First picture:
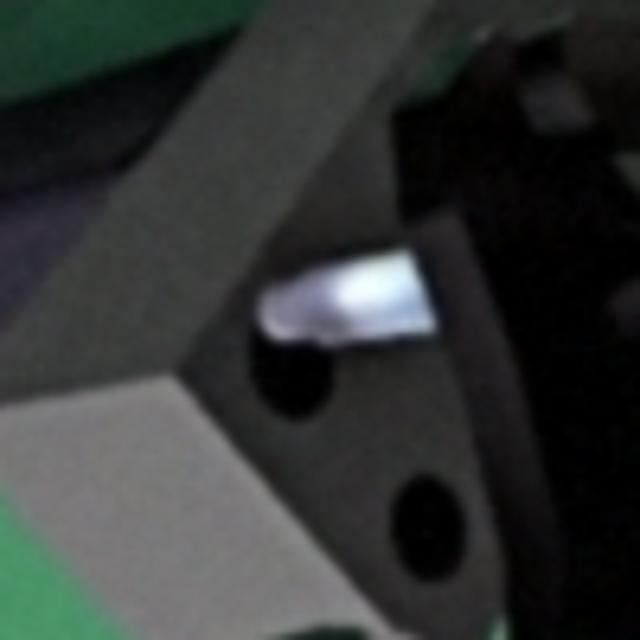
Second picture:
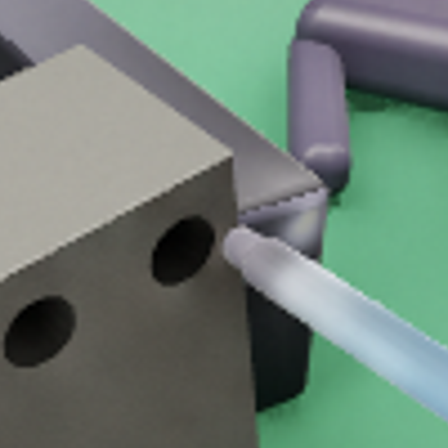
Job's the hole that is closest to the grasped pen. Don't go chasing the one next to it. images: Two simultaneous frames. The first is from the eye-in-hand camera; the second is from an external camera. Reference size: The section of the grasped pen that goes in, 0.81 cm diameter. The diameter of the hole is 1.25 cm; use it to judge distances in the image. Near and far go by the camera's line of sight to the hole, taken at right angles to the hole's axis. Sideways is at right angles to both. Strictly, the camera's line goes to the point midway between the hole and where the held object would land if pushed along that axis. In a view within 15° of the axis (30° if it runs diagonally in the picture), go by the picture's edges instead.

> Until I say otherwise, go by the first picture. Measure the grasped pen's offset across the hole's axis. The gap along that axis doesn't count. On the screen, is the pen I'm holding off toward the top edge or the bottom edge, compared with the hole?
top
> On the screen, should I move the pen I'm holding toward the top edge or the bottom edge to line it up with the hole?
bottom
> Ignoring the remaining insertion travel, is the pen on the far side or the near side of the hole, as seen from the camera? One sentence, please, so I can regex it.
It is on the near side.
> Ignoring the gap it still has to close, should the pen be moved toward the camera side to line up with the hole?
No
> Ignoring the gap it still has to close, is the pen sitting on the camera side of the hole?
Yes
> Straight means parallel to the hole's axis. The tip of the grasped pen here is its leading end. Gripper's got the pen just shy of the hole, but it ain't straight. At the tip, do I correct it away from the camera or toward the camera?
Toward
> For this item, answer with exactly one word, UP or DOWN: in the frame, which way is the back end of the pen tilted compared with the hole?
DOWN
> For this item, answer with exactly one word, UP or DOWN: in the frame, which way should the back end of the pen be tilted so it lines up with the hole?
UP
